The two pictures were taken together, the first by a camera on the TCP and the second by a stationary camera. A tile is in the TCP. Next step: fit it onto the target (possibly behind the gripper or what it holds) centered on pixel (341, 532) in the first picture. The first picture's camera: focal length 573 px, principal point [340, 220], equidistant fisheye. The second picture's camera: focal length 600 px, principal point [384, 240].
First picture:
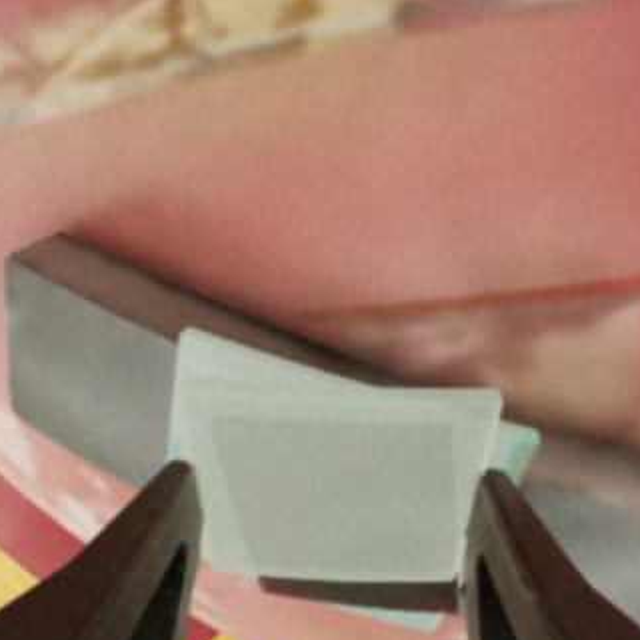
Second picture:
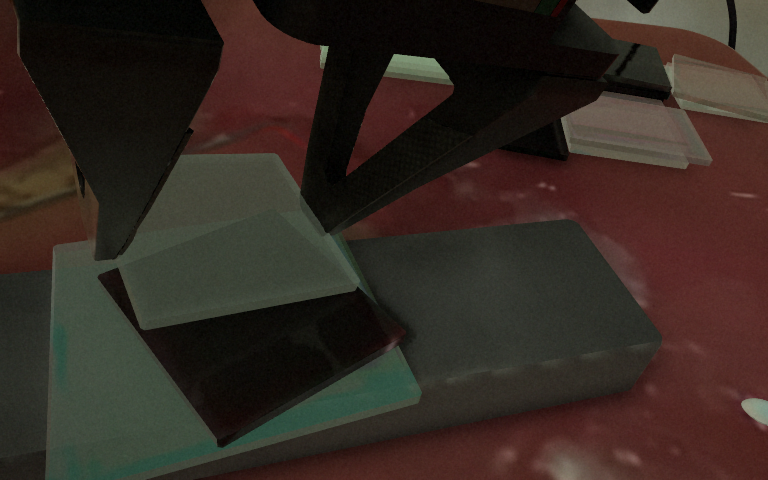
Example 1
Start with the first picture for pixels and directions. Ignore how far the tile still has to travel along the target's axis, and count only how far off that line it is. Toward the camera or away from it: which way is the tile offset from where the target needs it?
Toward
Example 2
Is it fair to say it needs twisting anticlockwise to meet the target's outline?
Yes
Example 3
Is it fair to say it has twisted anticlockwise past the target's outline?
No
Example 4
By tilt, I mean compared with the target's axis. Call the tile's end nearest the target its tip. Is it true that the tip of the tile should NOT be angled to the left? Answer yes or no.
yes
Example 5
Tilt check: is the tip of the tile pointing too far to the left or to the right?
left
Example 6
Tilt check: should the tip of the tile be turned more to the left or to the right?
right
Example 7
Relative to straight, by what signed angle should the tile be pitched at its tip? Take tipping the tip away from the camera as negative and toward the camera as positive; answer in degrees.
-3.4°
